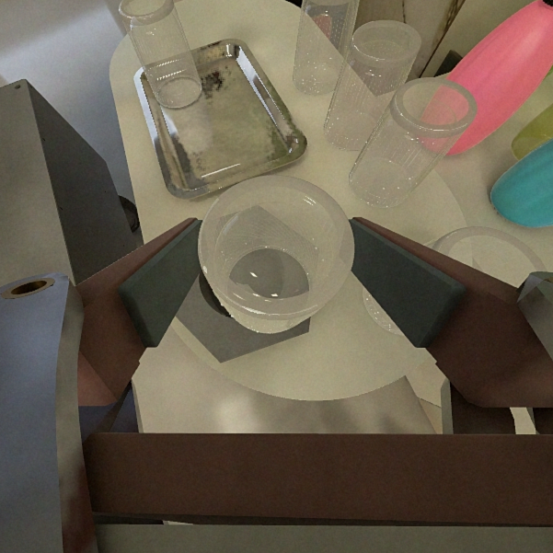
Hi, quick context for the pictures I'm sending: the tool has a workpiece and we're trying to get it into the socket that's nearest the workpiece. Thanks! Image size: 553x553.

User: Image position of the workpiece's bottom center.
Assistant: (268, 286)
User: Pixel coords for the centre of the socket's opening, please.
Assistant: (241, 274)
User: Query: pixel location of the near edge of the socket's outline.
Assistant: (254, 316)
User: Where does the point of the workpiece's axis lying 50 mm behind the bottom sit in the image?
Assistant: (270, 269)
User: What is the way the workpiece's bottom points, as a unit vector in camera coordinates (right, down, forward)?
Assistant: [0.00, 0.27, 0.96]
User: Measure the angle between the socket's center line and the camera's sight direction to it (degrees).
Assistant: 20°
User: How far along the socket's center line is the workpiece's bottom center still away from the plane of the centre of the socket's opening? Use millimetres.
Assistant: Unclear from this far: roughly 0 to 15 mm. A closer look would settle it.
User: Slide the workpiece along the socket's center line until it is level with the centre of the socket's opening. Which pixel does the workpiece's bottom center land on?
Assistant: (268, 288)
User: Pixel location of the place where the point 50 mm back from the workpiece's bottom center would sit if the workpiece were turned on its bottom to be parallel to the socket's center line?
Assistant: (266, 268)
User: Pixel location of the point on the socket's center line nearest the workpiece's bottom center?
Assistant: (240, 273)
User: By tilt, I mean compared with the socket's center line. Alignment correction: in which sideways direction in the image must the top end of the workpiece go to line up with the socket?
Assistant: Left
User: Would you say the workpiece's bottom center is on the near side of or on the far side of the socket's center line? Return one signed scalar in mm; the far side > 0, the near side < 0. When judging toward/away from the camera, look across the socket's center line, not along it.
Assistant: -21
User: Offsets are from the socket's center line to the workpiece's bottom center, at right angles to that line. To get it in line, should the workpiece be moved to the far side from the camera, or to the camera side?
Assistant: To the far side from the camera, 21 mm.
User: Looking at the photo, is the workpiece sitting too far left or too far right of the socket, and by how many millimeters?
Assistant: Too far right, 20 mm
